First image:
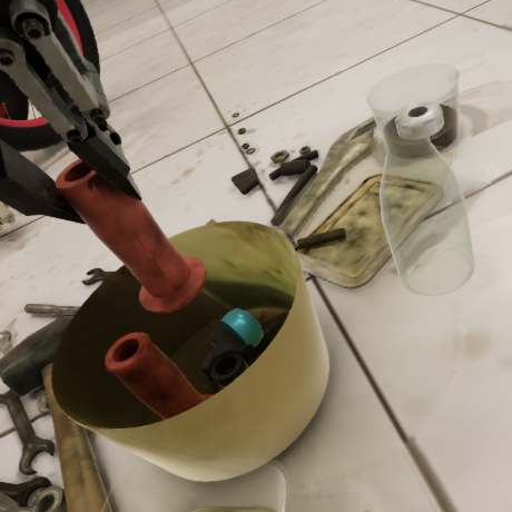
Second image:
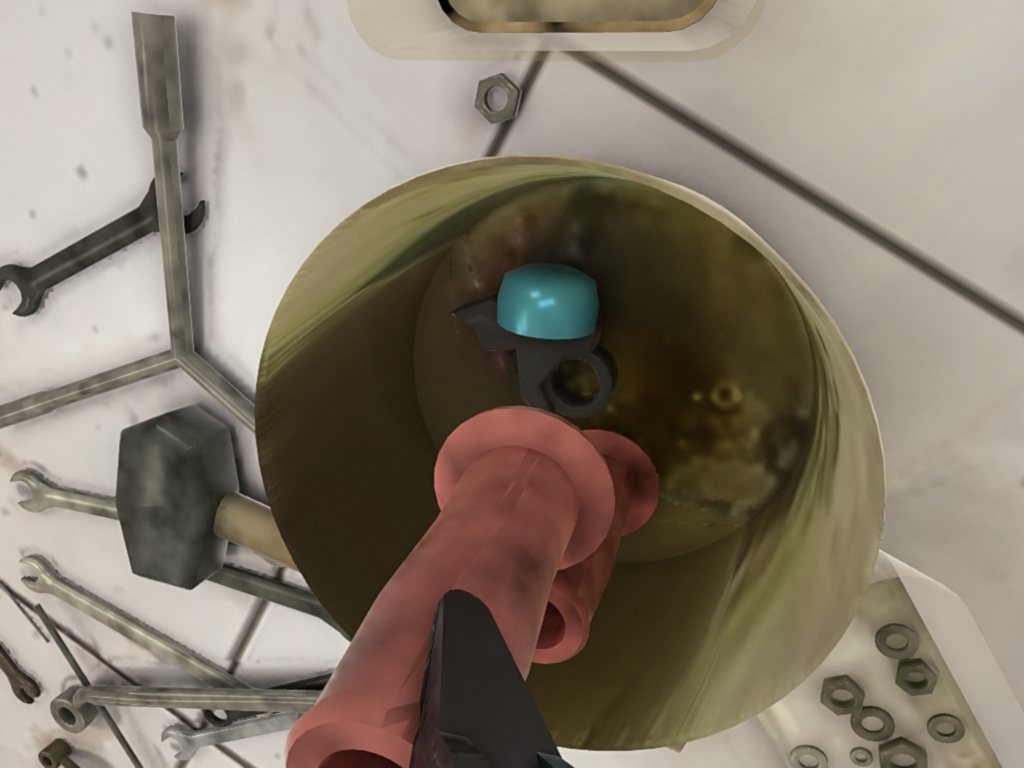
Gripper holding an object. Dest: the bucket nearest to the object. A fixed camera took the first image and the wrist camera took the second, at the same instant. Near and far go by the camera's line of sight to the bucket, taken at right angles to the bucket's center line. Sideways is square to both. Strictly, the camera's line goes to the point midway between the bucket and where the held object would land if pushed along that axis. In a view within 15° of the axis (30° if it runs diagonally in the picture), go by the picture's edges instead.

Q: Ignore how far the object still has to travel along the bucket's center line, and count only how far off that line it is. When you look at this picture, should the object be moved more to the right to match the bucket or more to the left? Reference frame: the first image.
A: left
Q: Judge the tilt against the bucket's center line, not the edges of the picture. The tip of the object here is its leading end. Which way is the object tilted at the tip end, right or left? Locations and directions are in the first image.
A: Right
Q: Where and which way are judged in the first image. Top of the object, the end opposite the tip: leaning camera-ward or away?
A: Camera-ward
